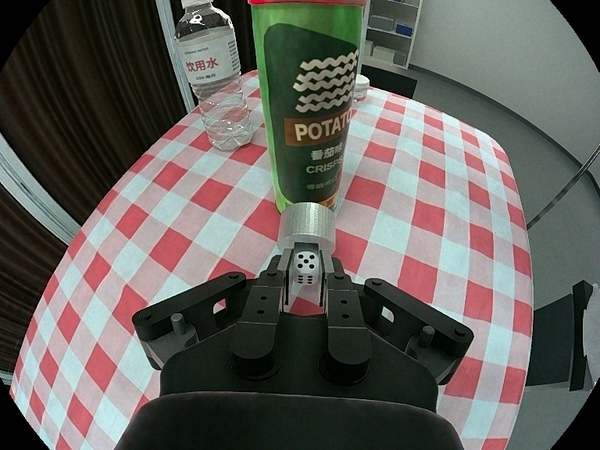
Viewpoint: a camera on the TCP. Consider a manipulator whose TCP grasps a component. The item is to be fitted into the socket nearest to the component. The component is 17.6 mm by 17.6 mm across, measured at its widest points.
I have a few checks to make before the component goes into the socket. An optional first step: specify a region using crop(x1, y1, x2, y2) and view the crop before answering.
crop(250, 210, 350, 310)
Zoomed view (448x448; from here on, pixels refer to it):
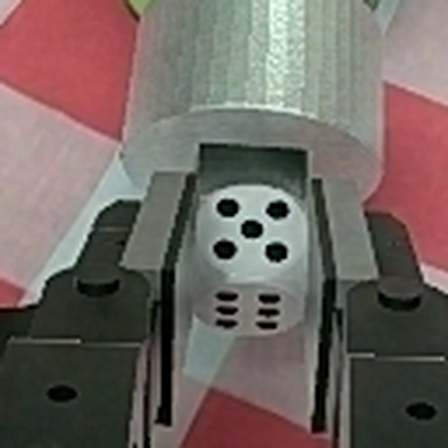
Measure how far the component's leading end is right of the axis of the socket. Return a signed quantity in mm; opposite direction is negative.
0.7
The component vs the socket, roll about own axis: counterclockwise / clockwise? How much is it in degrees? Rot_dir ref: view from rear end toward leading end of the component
0.3 degrees counterclockwise
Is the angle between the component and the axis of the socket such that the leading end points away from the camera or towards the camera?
Away
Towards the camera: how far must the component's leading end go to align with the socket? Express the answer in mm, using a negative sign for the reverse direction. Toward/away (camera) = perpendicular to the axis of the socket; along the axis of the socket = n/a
-1.7
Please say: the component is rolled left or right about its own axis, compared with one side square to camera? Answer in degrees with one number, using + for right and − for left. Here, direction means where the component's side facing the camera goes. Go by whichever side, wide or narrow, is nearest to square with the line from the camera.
-0.1
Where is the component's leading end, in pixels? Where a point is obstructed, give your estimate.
(252, 213)
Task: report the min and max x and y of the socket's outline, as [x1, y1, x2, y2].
[190, 141, 314, 201]
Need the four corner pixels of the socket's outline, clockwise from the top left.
(190, 141), (314, 149), (305, 201), (193, 194)
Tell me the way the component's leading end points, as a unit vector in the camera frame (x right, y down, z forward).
[0.06, -0.74, 0.67]
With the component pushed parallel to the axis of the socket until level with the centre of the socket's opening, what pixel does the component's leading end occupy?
(255, 168)
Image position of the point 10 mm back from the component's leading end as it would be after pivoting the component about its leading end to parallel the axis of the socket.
(248, 272)
